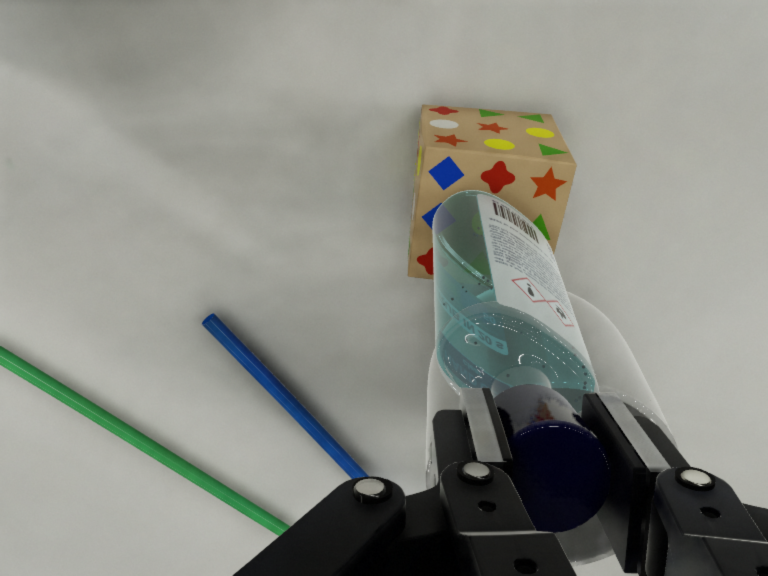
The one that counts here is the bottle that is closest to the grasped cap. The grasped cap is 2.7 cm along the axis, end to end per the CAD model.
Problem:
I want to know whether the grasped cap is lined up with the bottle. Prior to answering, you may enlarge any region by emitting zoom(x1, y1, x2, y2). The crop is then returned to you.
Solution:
zoom(400, 326, 650, 576)
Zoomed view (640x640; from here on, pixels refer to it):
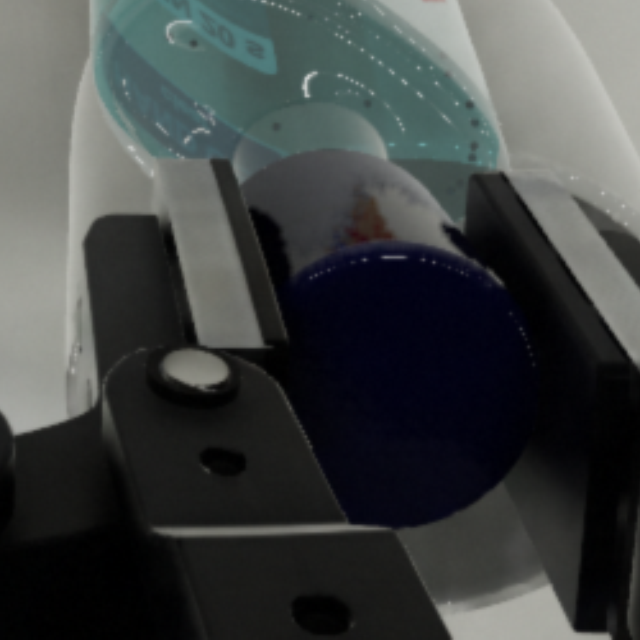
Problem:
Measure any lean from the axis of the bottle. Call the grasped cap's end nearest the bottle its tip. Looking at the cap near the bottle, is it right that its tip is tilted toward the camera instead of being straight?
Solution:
No
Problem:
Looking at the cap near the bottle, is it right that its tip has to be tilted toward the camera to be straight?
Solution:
Yes
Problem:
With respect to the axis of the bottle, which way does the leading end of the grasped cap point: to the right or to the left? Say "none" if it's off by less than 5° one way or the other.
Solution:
Left
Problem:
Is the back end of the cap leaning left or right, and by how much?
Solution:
Right, 7°
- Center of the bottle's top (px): (310, 164)
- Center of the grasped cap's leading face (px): (327, 270)
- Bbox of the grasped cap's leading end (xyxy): [201, 148, 454, 388]
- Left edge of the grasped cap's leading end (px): (202, 295)
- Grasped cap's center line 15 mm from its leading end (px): (361, 334)
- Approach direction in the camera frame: [0.05, -0.50, 0.87]
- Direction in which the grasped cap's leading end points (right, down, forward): [0.01, -0.17, 0.99]
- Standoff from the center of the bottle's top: 16.1 mm
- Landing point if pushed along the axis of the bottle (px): (306, 163)
